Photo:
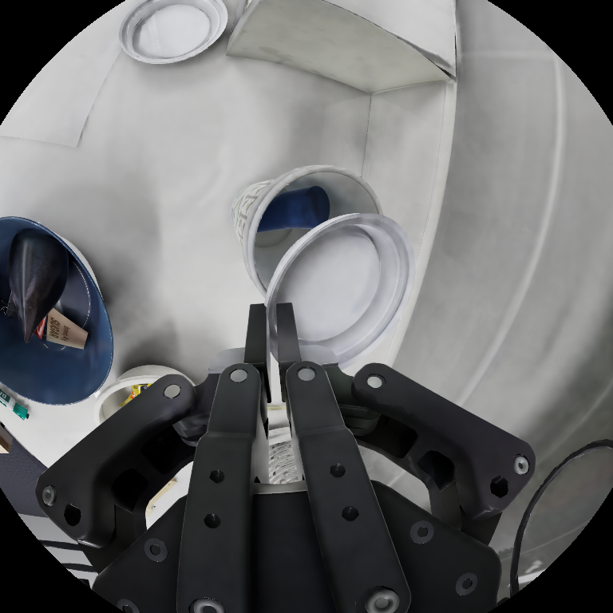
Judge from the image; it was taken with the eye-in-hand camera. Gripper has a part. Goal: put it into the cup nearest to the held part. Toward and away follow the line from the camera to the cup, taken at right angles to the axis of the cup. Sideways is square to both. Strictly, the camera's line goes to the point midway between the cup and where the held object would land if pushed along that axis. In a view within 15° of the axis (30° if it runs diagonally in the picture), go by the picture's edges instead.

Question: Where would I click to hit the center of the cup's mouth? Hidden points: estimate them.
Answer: (327, 246)
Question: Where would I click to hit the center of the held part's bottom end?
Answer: (331, 288)
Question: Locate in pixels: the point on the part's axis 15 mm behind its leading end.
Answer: (347, 301)
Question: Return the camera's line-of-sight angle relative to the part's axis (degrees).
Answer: 44.1
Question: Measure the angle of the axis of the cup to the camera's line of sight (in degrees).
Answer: 37.0
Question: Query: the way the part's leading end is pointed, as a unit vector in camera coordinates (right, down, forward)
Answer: [-0.47, -0.49, 0.73]
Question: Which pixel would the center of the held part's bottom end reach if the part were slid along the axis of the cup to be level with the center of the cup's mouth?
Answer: (320, 279)
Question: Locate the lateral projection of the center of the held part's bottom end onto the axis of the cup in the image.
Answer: (339, 253)
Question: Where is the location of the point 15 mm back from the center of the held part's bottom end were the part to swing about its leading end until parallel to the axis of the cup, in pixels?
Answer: (347, 300)
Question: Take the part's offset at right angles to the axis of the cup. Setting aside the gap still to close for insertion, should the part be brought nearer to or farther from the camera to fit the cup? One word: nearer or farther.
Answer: nearer
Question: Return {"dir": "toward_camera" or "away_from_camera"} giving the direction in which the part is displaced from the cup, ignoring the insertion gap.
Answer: {"dir": "away_from_camera"}
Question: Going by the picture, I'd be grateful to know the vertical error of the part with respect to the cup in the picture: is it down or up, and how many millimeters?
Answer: Down, 17.8 mm
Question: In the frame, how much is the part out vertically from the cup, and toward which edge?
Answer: 17.8 mm, toward the bottom edge
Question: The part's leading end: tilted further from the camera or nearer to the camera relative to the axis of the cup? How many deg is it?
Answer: 1.0° nearer
